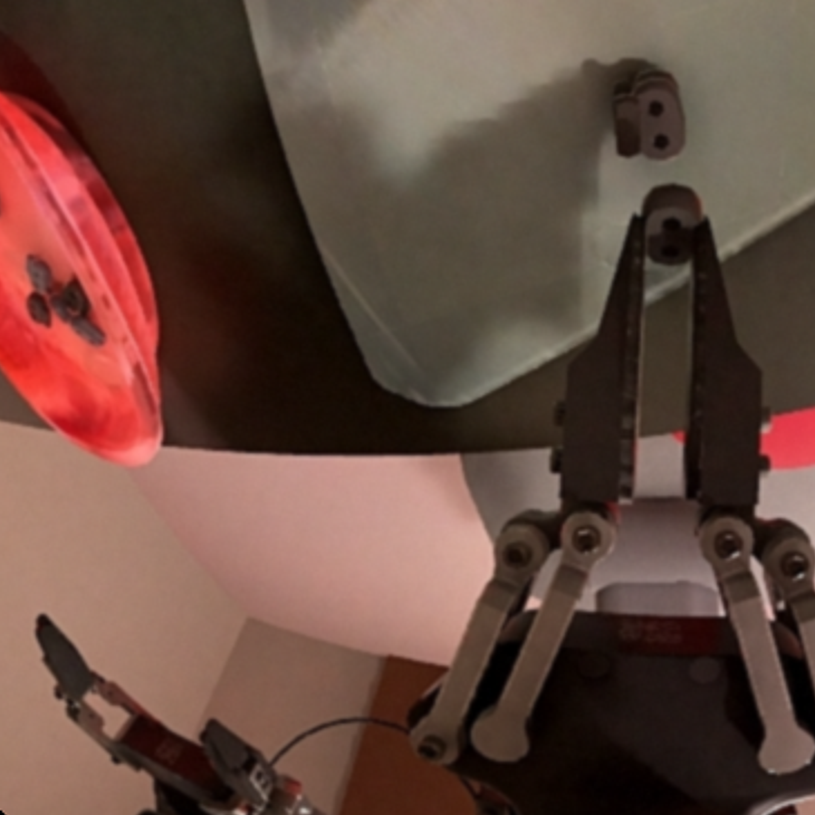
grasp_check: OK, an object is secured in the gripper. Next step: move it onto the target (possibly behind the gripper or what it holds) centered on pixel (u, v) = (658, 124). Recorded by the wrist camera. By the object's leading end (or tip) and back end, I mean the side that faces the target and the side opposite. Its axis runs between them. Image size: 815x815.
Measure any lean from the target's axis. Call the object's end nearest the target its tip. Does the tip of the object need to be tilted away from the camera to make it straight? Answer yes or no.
yes
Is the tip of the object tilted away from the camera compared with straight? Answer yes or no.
no
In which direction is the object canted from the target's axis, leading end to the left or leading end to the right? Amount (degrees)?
1° right
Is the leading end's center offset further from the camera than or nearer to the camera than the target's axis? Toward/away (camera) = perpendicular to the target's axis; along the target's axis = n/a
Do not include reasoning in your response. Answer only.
further
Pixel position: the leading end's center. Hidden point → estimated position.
(671, 214)
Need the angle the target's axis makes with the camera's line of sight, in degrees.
20
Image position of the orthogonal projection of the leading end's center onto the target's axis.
(656, 164)
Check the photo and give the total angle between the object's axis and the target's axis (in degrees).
19
